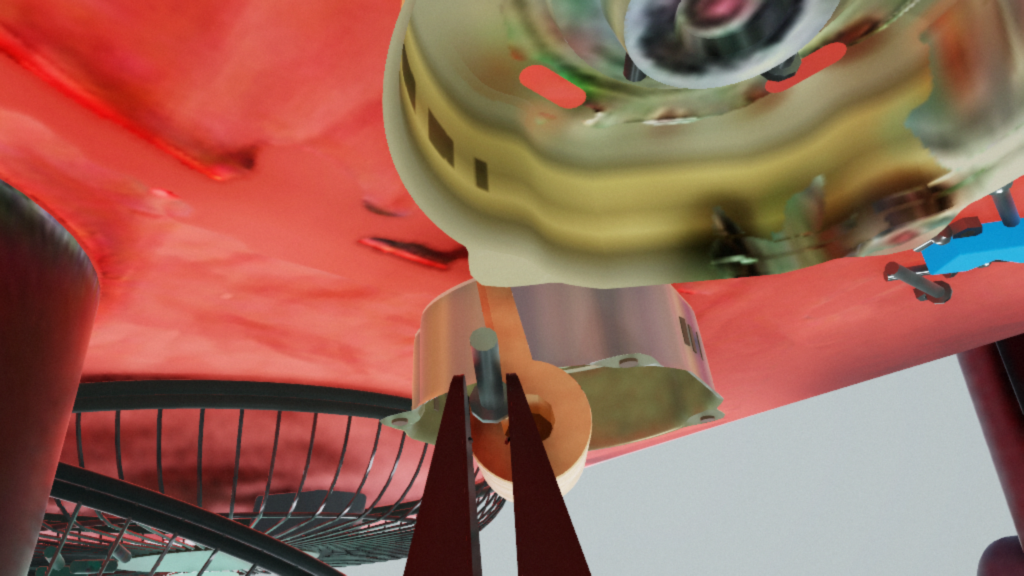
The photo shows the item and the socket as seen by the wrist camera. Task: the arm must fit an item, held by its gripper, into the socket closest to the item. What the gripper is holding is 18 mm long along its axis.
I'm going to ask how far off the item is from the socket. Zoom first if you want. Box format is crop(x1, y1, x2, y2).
crop(390, 310, 580, 500)
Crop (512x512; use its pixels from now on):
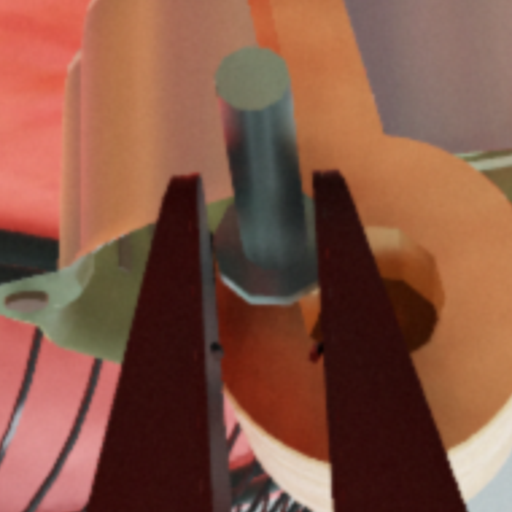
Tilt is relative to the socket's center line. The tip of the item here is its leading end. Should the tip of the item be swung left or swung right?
It should be swung right.
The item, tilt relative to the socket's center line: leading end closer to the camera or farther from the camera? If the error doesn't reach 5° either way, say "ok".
closer
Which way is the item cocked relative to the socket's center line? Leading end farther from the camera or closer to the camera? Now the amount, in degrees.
10° closer
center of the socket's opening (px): (371, 295)
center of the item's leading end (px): (277, 262)
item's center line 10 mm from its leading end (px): (263, 166)
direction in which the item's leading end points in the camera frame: [0.04, 0.60, 0.80]
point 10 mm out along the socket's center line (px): (364, 243)
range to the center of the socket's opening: 10.4 cm
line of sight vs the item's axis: 27°
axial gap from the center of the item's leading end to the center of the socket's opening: 9 mm
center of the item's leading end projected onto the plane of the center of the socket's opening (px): (290, 309)
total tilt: 11°
